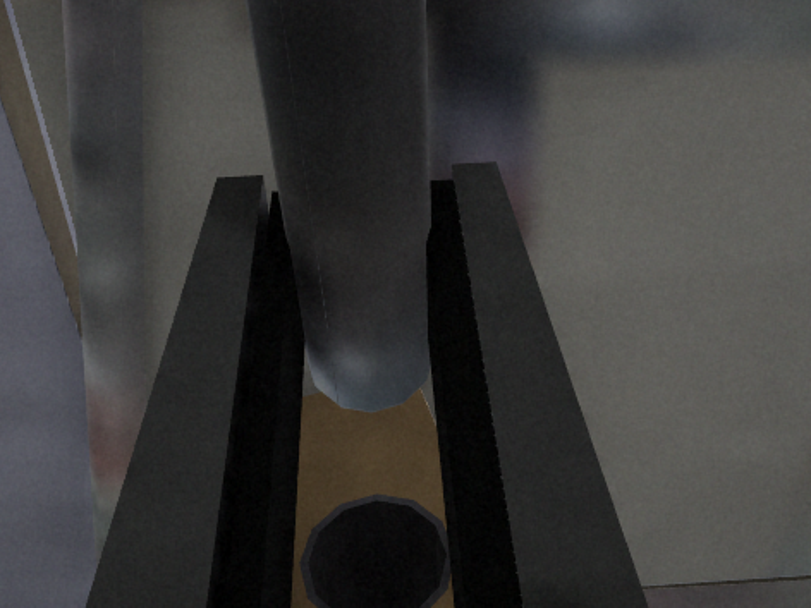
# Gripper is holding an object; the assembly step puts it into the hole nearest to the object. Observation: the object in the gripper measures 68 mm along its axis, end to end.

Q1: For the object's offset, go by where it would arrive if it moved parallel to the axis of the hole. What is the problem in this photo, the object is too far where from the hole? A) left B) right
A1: B
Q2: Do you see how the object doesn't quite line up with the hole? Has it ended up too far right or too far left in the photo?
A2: It's ended up too far right.
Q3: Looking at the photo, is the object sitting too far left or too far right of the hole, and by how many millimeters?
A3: Too far right, 1 mm
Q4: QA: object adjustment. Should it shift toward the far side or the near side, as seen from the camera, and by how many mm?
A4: Far side, 2 mm
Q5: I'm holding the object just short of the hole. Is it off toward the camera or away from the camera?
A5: It's off toward the camera.
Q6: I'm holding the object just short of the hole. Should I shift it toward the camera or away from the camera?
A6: I should shift it away from the camera.
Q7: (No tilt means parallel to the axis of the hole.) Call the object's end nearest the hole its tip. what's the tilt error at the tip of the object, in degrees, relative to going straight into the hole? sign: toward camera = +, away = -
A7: -8°
